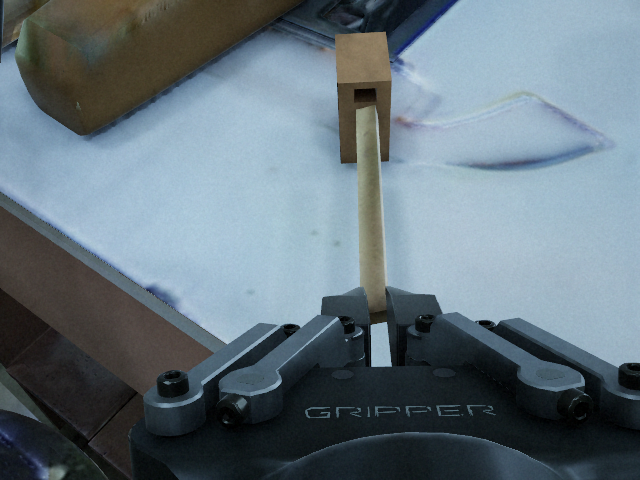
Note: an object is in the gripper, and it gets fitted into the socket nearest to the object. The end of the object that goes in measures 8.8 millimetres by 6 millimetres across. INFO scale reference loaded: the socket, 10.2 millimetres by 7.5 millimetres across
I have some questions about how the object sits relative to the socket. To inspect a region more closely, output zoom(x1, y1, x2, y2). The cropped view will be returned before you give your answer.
zoom(310, 50, 430, 170)
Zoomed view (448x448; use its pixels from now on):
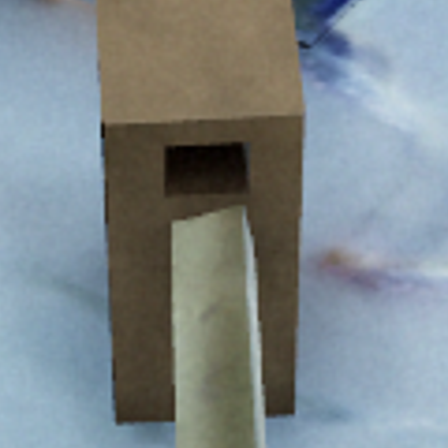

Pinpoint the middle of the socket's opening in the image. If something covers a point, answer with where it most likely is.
(207, 169)

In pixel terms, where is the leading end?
(212, 234)

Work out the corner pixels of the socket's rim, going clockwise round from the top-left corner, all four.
(163, 146), (251, 142), (250, 192), (164, 196)

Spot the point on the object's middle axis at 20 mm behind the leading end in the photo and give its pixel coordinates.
(217, 341)

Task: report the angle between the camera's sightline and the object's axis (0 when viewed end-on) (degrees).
35.7 deg

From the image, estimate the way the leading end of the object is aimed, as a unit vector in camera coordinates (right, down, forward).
[0.02, -0.72, 0.69]

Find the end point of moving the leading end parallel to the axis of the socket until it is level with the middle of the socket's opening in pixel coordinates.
(208, 185)

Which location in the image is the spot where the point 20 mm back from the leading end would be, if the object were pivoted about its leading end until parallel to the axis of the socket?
(223, 353)

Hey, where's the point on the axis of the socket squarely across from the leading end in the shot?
(211, 218)

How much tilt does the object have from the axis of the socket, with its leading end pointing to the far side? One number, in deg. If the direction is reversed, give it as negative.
5.3

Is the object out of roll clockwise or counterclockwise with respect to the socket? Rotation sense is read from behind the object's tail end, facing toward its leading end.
Counterclockwise

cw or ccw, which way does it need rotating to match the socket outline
cw

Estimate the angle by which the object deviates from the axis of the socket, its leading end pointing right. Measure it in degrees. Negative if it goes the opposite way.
1.4

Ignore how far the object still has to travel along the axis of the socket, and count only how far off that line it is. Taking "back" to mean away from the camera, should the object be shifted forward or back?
forward

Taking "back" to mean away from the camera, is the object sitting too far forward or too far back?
too far back
